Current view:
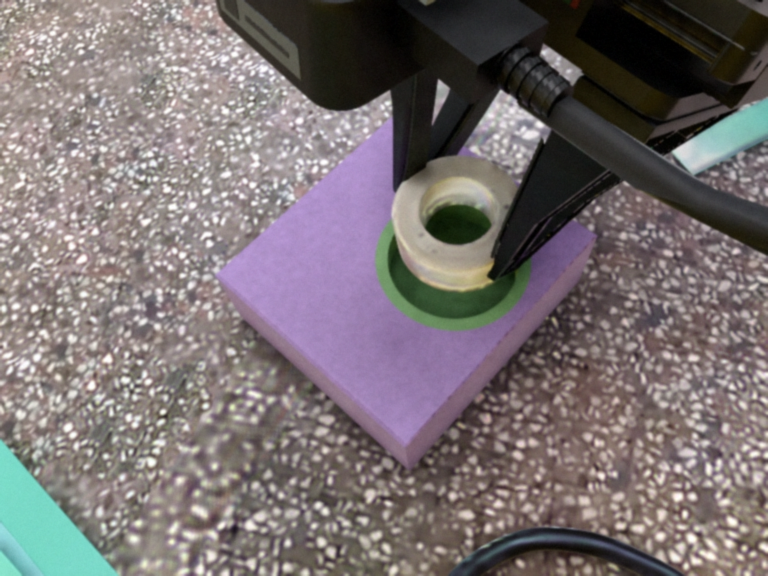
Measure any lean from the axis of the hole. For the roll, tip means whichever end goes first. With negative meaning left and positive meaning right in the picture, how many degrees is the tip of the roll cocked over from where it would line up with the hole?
2.9°

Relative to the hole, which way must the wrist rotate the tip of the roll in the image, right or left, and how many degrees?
Left, 2.9 degrees

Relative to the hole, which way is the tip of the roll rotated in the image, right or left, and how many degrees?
Right, 2.9 degrees

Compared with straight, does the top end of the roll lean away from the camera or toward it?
toward

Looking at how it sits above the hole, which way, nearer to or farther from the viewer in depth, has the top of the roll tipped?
Toward the viewer

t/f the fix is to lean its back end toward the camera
false

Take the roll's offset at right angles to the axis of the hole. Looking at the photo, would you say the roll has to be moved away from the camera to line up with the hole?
No

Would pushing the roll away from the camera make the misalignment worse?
Yes

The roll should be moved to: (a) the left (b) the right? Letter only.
a

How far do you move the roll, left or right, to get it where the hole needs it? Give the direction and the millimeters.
2 mm left

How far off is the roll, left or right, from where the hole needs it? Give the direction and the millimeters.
2 mm right
